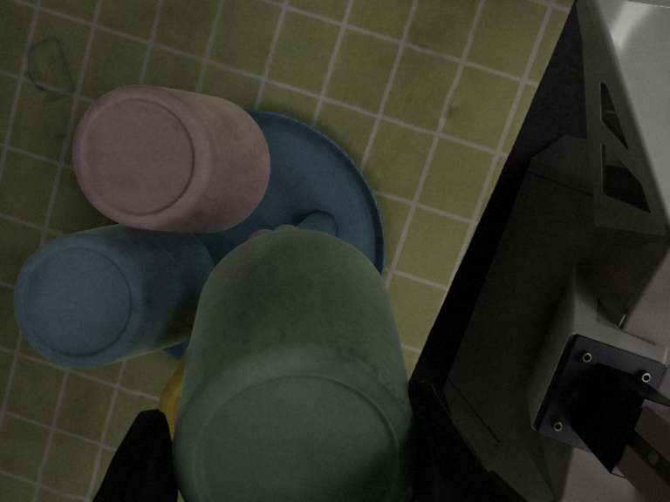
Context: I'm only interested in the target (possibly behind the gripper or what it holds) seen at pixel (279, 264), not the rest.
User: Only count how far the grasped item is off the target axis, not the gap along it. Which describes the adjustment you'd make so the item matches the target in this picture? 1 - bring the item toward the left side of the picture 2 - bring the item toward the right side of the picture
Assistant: 1
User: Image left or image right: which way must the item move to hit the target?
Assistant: Image left
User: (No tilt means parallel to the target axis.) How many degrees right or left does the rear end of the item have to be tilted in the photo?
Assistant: 7.5° left.
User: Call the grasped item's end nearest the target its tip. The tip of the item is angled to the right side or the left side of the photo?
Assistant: It is angled to the left side.
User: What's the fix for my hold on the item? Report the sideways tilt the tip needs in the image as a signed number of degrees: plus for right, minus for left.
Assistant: 7.5°
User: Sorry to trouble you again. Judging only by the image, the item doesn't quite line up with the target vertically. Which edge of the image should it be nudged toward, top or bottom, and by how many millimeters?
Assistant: Top, 22 mm
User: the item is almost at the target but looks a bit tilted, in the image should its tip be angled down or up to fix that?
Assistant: its tip should be angled down.
